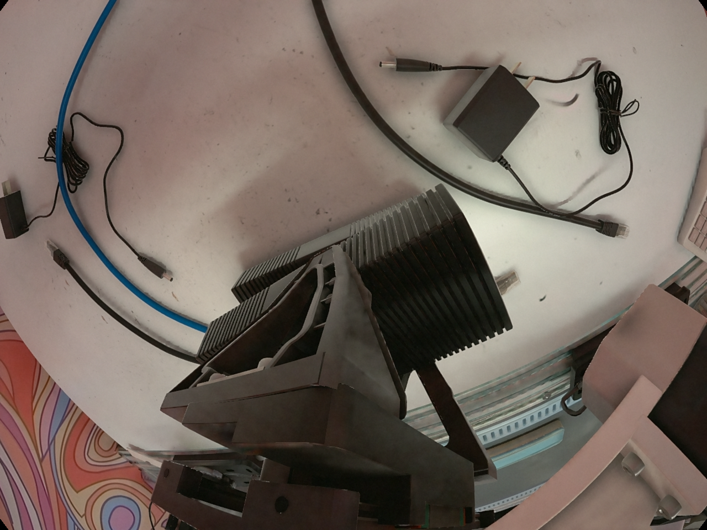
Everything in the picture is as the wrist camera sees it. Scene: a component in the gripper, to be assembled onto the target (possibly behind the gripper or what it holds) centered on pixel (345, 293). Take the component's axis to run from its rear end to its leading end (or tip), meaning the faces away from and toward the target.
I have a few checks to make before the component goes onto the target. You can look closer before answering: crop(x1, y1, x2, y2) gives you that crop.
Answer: crop(110, 130, 510, 530)
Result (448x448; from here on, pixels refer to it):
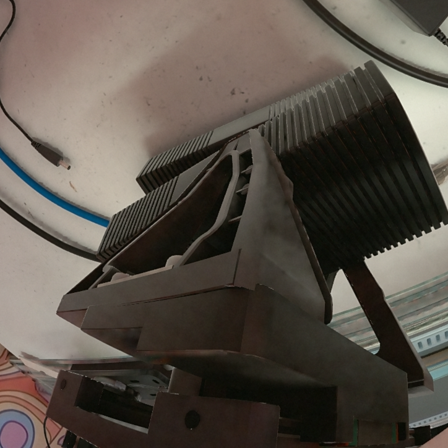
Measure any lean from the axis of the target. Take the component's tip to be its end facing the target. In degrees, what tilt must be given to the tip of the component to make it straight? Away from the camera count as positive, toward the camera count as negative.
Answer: +10°
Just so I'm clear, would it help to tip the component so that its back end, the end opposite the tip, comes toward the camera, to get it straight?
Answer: Yes
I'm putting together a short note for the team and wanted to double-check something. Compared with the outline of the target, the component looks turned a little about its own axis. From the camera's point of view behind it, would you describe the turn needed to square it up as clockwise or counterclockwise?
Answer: Clockwise
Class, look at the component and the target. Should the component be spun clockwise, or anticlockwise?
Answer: clockwise
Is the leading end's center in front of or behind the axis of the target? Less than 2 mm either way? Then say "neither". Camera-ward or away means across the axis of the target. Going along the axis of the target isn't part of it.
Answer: In front
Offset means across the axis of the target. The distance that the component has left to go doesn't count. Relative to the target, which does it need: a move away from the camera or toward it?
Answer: away
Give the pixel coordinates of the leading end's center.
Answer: (261, 202)
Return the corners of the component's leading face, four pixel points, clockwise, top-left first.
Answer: (112, 214), (371, 57), (431, 179), (200, 280)
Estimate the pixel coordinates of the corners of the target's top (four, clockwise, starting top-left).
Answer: (133, 178), (362, 80), (397, 184), (191, 256)
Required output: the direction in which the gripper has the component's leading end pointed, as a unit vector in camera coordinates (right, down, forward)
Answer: [0.01, -0.59, 0.81]
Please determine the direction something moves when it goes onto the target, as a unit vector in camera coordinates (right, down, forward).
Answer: [0.02, -0.44, 0.90]
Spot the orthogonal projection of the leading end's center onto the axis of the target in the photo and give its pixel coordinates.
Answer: (260, 225)
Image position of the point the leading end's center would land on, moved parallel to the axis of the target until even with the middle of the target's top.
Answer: (264, 161)
